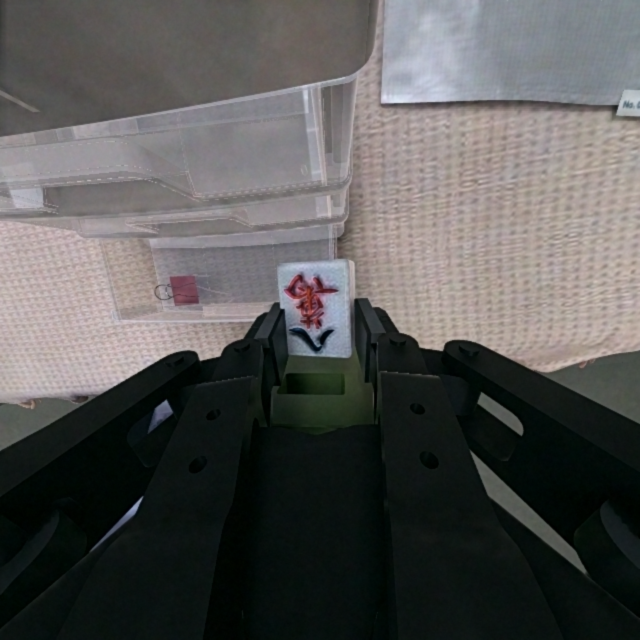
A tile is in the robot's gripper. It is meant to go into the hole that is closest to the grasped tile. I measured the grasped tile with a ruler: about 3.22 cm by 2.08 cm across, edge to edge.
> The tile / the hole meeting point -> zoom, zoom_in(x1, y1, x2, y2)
zoom_in(210, 180, 450, 420)
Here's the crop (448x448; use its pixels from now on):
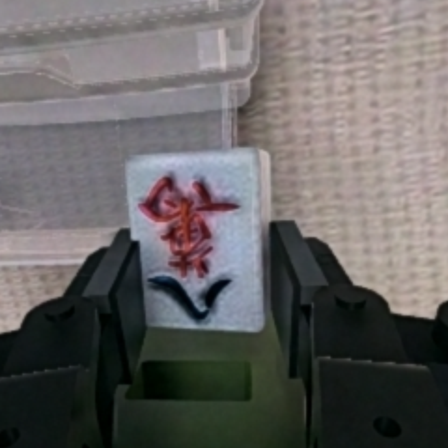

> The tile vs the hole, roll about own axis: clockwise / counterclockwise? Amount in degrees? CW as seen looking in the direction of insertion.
11.1° clockwise

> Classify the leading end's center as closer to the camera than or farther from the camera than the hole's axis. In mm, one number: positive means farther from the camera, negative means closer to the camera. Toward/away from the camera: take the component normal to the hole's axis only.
0.0

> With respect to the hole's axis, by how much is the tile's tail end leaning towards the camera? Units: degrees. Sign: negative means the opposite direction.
-1.1

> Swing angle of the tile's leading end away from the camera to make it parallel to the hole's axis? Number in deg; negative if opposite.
1.1

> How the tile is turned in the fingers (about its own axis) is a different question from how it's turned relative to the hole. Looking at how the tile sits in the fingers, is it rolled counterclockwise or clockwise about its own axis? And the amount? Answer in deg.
14.4° clockwise

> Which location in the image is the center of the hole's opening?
x=191, y=378

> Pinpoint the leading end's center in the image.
x=208, y=316

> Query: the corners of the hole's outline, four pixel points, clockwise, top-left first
x=142, y=360, x=250, y=361, x=252, y=401, x=122, y=399

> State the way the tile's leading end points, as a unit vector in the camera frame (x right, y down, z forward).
[0.05, 0.98, 0.20]

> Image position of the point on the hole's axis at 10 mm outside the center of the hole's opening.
x=189, y=345

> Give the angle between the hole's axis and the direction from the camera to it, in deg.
61.2

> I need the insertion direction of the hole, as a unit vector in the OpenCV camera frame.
[0.04, 0.97, 0.22]

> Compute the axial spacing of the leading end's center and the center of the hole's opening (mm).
17.8

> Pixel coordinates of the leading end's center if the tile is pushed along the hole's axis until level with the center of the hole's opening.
x=211, y=377

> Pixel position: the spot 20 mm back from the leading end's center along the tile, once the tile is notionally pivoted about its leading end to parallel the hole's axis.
x=205, y=243

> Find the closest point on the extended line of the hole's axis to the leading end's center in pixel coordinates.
x=188, y=318
